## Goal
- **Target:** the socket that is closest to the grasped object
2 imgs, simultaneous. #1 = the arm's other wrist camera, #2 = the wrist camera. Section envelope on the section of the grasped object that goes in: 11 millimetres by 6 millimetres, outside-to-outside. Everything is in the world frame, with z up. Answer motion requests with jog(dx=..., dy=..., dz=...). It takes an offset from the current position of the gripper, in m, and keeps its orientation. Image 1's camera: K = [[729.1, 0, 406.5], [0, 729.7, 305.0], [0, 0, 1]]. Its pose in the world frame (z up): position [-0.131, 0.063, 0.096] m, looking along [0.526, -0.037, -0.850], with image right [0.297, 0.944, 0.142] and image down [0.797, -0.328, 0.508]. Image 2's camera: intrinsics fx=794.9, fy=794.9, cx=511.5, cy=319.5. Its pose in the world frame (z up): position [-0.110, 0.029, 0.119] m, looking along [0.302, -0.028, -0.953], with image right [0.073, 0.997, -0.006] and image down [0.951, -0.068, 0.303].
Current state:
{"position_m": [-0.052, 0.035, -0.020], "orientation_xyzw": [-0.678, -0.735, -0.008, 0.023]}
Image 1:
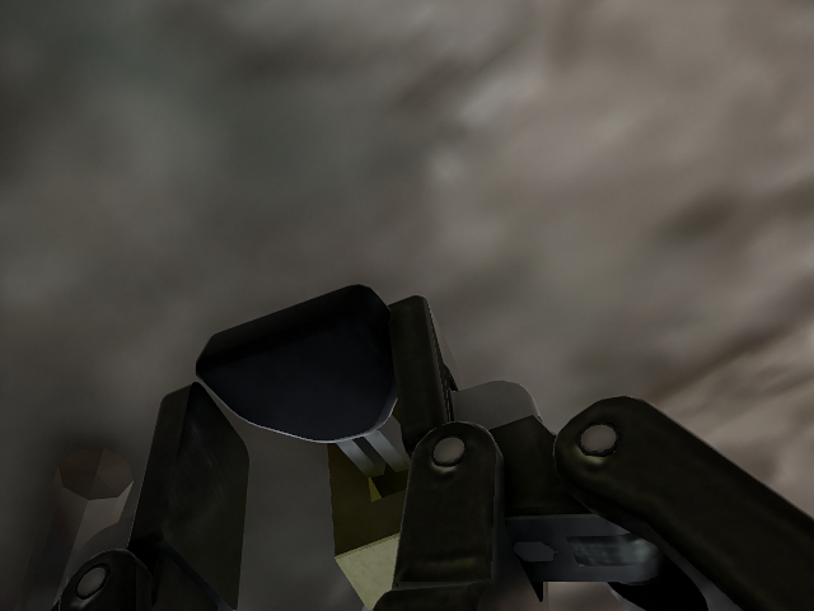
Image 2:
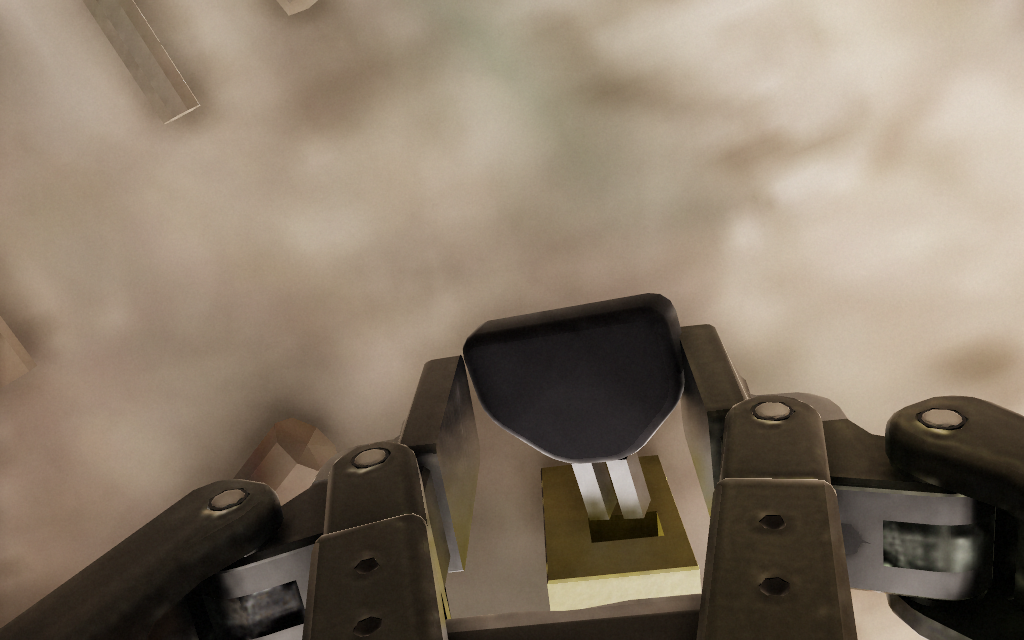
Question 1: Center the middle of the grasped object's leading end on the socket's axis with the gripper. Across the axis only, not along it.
jog(dx=0.000, dy=0.000, dz=0.002)

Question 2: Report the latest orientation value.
[-0.678, -0.735, -0.008, 0.023]
